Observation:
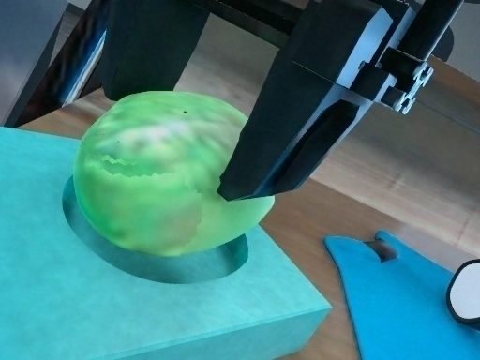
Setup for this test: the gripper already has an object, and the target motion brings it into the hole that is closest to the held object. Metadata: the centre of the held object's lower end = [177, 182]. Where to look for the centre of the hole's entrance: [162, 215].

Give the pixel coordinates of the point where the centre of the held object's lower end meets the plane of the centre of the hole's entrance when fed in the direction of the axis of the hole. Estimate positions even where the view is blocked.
[161, 216]
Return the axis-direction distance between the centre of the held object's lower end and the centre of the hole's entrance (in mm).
14.3 mm
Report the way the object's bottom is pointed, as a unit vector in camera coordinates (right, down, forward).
[-0.17, 0.76, 0.62]
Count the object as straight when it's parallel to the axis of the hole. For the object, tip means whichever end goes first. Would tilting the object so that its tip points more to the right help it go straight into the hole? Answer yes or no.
no
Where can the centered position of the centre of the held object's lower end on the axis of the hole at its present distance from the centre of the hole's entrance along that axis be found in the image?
[178, 181]
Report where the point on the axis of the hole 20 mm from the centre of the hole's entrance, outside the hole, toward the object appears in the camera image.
[184, 166]
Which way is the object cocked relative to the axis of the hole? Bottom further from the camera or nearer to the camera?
further
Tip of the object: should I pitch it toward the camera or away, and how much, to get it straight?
Toward, 17°
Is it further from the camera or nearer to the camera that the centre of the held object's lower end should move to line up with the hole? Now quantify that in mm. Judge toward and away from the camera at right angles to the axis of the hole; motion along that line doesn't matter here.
further, 0.9 mm
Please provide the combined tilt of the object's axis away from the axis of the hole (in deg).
23 degrees
